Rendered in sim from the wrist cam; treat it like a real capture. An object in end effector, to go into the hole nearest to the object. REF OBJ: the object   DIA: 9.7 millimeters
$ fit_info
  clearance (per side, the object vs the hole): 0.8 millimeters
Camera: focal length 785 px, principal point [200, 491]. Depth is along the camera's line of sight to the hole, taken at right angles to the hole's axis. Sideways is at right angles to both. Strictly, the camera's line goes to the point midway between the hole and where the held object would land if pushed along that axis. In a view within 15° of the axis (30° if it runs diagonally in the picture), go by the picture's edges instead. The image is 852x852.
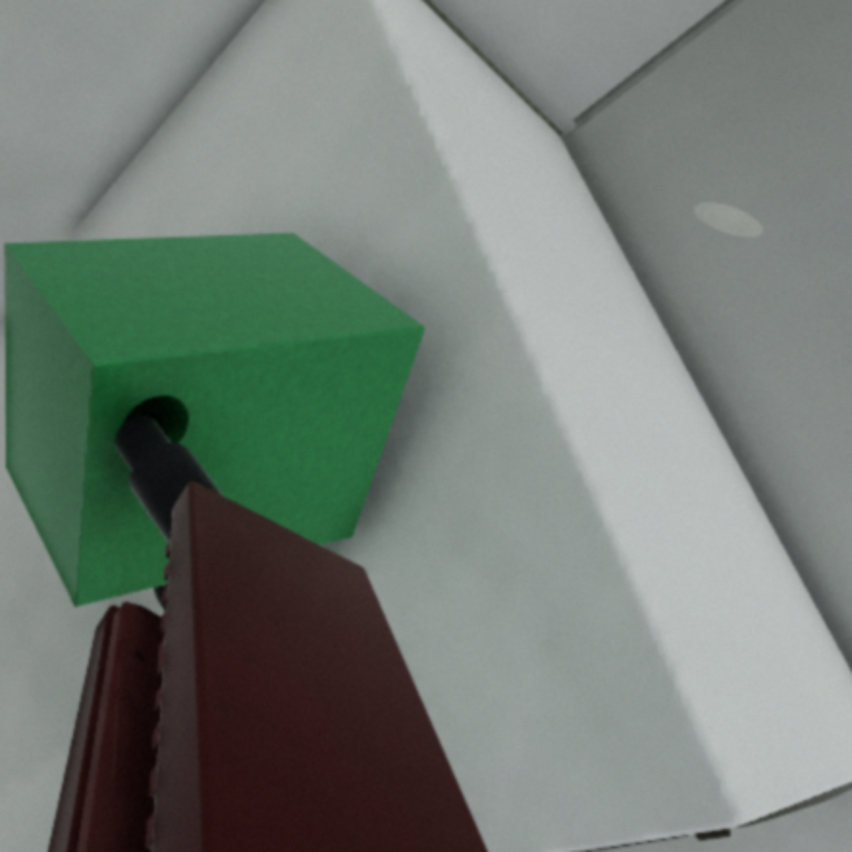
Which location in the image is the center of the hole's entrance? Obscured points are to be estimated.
[154, 428]

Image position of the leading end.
[136, 436]

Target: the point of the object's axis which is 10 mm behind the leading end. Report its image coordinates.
[165, 476]

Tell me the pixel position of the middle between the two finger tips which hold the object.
[228, 605]

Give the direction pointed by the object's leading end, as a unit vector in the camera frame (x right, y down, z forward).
[-0.44, -0.59, 0.67]

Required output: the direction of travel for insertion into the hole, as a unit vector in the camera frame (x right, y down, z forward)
[-0.45, -0.60, 0.67]

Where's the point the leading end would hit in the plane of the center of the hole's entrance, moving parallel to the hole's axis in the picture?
[131, 428]

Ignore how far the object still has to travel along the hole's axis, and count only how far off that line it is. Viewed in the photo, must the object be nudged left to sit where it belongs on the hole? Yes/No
No

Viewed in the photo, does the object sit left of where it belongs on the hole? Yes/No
Yes

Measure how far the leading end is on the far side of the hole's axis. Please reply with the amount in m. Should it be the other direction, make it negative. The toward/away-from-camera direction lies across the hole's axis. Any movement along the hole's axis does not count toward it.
-0.003

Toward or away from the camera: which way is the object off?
Toward the camera

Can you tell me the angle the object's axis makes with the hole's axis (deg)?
1
